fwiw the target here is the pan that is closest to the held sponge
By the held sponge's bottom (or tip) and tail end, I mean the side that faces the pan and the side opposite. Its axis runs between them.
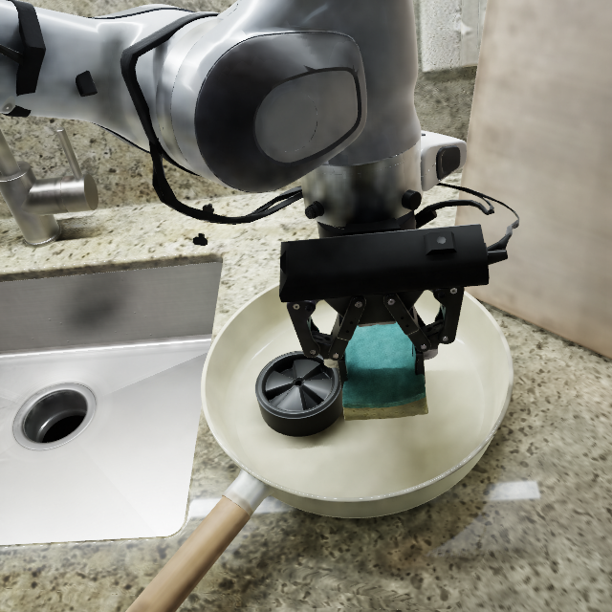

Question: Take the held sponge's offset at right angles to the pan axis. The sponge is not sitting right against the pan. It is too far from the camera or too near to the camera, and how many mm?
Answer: Too near to the camera, by 11.8 mm.
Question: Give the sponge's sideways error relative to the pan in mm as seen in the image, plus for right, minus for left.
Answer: +25.8 mm
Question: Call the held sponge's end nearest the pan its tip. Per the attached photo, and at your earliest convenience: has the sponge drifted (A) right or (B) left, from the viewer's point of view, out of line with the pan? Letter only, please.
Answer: A
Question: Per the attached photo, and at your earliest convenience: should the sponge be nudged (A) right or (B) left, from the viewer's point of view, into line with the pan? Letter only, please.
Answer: B
